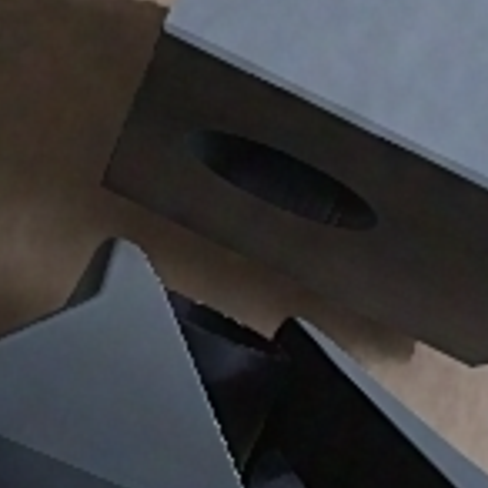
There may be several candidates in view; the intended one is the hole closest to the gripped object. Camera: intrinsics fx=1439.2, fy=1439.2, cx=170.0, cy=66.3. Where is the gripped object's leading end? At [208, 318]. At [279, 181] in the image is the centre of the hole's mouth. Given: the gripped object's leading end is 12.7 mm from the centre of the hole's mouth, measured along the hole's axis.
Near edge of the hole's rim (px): [291, 155]
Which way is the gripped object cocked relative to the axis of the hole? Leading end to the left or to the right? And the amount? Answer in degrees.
0°
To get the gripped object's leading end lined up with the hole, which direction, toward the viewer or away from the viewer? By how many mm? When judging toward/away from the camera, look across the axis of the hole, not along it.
Toward, 9.9 mm
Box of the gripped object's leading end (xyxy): [125, 278, 293, 361]
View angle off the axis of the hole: 76°
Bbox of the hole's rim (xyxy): [184, 129, 378, 229]
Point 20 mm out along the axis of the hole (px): [188, 383]
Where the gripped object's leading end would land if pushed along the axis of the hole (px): [262, 201]
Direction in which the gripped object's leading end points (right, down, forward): [0.42, -0.91, 0.02]
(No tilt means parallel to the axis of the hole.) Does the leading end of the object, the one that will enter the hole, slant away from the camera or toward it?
toward
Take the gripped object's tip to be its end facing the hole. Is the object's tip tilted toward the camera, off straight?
Yes.
